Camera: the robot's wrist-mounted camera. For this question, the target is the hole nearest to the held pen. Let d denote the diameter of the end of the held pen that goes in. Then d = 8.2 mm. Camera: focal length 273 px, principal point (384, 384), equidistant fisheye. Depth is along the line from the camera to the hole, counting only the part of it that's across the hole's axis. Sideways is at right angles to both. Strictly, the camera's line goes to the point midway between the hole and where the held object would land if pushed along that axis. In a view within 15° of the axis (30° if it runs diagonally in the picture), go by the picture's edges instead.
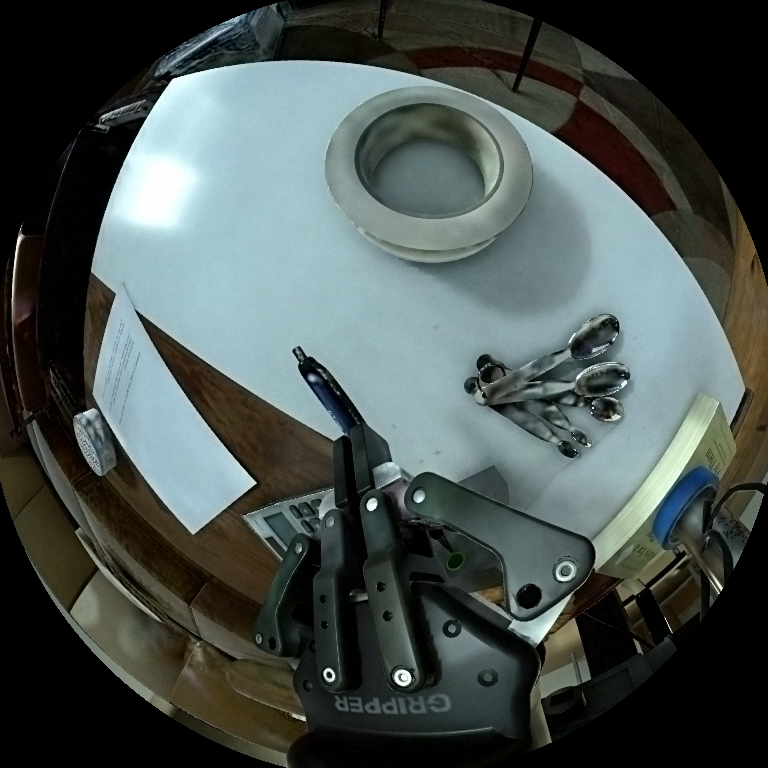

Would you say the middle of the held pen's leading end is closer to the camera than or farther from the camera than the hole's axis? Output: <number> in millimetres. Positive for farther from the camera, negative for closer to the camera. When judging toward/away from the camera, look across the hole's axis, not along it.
7.5

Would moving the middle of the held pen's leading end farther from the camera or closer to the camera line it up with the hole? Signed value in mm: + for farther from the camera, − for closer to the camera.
-7.5

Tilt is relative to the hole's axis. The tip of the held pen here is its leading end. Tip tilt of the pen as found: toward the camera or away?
As found, the tip is tilted 3° toward the camera.

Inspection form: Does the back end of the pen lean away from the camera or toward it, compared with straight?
The back end leans 3° away from the camera.

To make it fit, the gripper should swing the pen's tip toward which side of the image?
Right

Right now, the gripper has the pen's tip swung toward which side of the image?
Left
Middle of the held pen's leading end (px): (452, 552)
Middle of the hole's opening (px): (455, 561)
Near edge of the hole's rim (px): (460, 565)
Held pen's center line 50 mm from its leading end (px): (405, 495)
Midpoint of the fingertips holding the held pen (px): (361, 442)
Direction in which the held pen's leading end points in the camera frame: [0.58, 0.81, 0.05]
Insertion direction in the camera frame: [0.64, 0.75, 0.13]
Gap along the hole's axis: 0.1 mm
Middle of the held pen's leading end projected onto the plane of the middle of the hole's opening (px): (452, 552)
